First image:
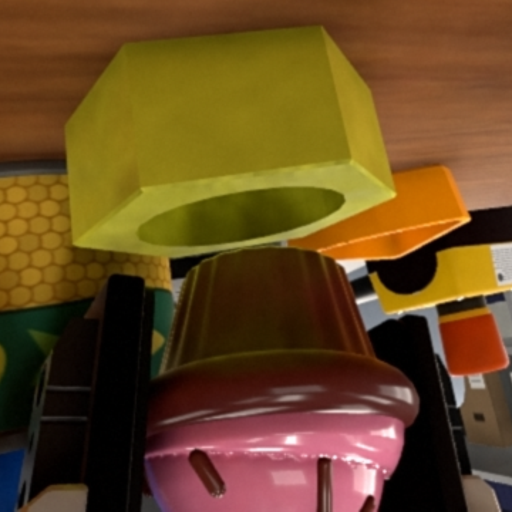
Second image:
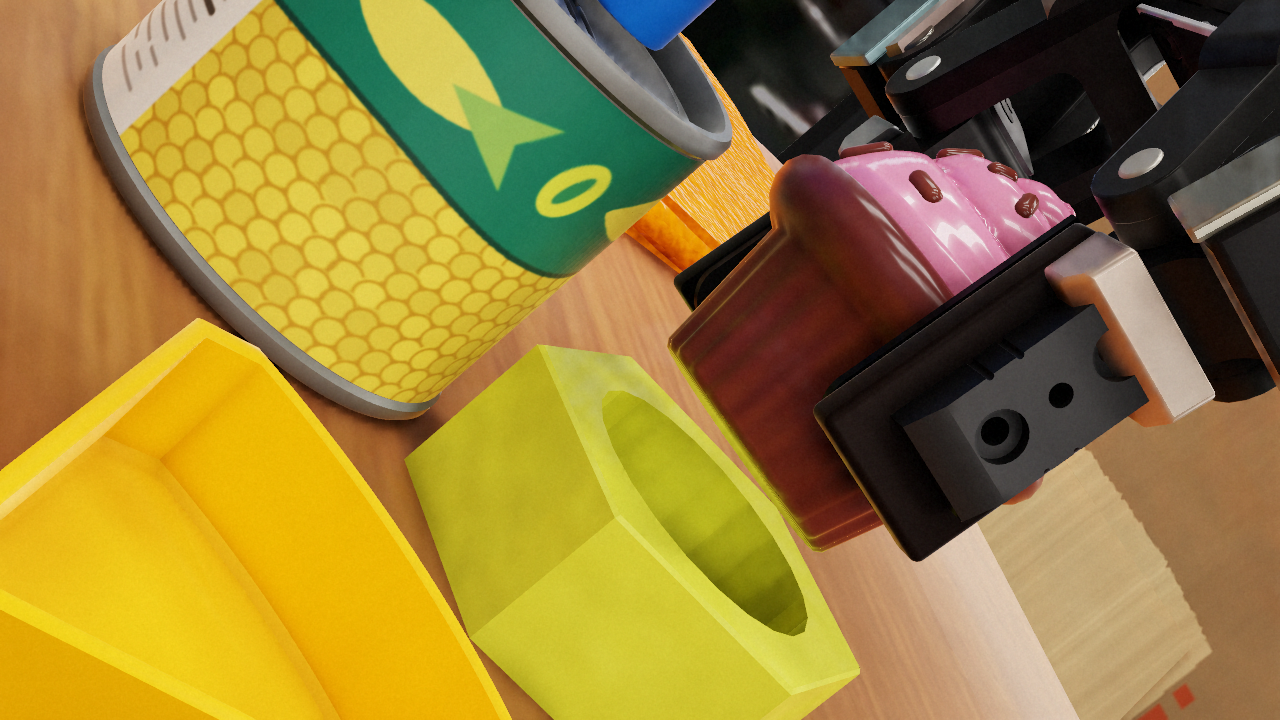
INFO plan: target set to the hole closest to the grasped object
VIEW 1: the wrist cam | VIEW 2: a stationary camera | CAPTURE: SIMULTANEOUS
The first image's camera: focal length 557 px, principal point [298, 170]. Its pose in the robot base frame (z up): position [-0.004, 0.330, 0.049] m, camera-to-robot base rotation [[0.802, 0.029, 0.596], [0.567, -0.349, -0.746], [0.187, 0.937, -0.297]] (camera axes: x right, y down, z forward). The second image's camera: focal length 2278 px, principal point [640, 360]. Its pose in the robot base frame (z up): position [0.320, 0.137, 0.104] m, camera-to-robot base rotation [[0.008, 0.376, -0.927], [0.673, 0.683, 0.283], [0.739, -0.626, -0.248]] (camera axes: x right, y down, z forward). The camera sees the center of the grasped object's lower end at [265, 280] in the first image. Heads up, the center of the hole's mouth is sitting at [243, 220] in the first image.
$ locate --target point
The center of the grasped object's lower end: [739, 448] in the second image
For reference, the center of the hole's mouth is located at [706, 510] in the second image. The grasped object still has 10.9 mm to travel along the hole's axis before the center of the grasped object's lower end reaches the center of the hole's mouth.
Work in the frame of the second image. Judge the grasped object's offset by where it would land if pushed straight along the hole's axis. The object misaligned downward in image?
No
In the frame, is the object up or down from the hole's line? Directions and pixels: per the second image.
It's up from the line in the frame.
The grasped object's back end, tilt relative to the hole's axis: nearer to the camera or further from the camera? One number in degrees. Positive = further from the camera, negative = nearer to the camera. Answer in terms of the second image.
16.6
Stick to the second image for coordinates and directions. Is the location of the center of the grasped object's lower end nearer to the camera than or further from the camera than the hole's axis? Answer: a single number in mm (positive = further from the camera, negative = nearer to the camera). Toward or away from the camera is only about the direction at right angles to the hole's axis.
-8.6
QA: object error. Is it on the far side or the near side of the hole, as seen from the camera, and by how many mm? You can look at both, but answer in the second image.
Near side, 8.6 mm
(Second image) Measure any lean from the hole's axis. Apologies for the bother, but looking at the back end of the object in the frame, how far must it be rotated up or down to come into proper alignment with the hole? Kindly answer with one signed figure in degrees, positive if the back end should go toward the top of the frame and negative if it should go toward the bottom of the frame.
+3.9°
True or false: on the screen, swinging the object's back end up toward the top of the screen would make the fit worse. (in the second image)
False
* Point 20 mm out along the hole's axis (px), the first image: [260, 325]
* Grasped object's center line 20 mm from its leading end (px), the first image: [270, 382]
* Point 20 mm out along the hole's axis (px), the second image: [822, 415]
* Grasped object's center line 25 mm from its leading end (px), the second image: [900, 333]
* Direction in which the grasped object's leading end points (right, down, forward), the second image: [-0.82, 0.58, -0.03]
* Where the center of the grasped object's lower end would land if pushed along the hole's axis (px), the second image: [675, 501]
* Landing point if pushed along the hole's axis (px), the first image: [256, 228]
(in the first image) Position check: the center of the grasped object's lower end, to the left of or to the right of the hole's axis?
Right
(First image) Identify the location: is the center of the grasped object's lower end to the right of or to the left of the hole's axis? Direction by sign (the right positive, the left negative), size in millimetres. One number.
2.3
